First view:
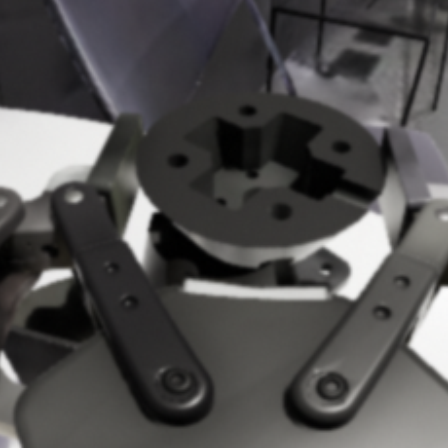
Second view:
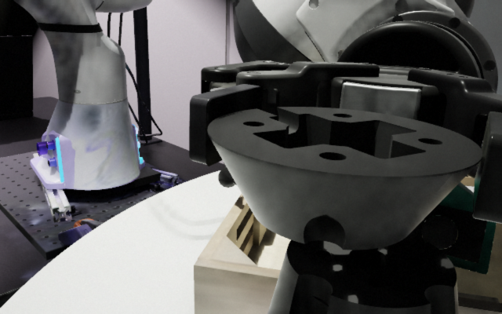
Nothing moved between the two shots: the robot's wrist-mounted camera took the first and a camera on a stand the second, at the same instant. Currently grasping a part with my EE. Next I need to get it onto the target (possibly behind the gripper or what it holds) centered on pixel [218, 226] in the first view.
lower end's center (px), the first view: (258, 213)
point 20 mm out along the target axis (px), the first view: (218, 182)
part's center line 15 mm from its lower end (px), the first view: (260, 179)
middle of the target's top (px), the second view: (368, 257)
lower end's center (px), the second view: (330, 211)
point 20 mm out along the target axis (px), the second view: (376, 193)
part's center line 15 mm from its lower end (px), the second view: (335, 164)
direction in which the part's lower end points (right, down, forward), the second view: [-0.05, 0.95, 0.29]
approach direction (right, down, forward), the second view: [-0.03, 0.95, 0.31]
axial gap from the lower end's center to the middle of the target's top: 10.1 mm
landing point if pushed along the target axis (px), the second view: (327, 241)
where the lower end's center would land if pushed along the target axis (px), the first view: (257, 235)
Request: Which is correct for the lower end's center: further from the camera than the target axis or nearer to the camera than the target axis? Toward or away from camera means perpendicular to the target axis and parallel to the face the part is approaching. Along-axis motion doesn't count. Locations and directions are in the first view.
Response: nearer
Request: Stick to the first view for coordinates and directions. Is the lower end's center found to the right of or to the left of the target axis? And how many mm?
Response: 13.2 mm right
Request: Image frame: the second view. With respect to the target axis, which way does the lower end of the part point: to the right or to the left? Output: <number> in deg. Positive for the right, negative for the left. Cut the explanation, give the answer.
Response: -0.7
